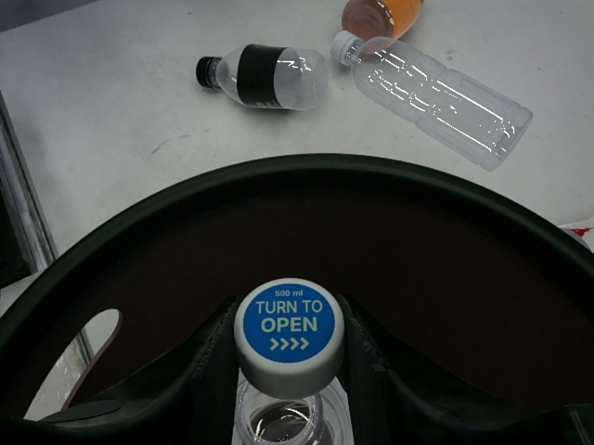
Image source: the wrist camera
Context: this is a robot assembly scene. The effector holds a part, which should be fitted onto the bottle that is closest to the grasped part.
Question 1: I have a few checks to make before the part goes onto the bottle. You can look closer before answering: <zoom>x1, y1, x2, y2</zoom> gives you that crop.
<zoom>160, 195, 410, 445</zoom>
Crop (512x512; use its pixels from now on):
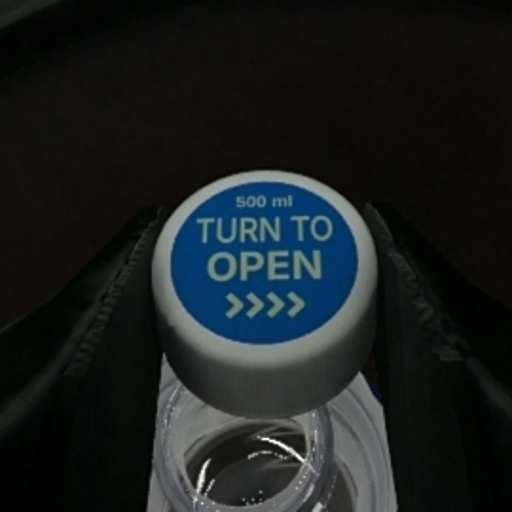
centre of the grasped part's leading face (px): (267, 313)
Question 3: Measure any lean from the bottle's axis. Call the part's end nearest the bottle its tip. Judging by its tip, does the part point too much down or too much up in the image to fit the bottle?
down
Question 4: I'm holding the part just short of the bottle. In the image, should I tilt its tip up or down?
Up
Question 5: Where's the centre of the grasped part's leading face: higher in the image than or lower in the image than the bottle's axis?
higher
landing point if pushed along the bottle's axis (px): (269, 350)
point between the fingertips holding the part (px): (264, 197)
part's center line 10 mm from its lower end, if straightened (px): (266, 293)
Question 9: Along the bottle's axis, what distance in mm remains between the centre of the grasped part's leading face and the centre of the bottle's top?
Can't tell exactly when looking along the axis: roughly 9 to 26 mm. A side view would help.
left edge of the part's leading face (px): (159, 314)
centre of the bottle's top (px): (240, 430)
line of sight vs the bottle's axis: 9°
